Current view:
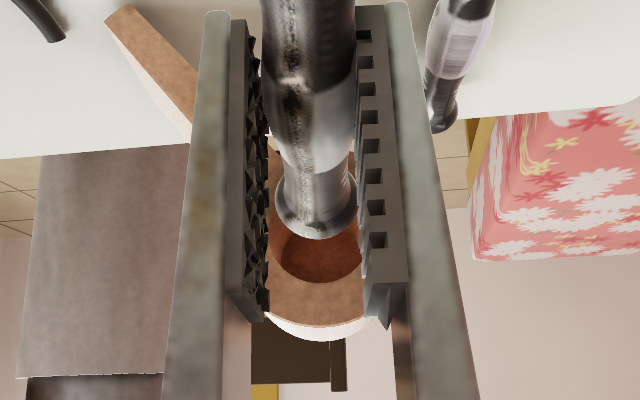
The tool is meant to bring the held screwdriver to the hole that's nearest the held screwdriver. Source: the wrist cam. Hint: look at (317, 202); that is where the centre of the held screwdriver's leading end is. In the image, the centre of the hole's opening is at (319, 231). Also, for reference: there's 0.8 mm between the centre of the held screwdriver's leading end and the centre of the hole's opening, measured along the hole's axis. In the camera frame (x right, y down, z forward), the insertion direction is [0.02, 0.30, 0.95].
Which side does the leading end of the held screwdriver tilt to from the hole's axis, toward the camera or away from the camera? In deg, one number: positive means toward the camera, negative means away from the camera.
4
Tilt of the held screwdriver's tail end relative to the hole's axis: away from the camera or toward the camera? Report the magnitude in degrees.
Away, 4°
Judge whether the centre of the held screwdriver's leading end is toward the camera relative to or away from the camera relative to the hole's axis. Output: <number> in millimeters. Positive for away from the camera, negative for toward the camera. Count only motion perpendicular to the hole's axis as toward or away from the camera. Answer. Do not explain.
7.1
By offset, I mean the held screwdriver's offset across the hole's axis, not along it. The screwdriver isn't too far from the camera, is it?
Yes, it is.
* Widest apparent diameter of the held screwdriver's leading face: 81 px
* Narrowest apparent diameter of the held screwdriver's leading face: 76 px
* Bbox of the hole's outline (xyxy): [268, 183, 370, 283]
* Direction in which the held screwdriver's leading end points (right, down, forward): [0.02, 0.36, 0.93]
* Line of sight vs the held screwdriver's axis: 21°
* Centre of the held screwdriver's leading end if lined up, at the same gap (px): (319, 231)
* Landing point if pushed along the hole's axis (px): (317, 203)
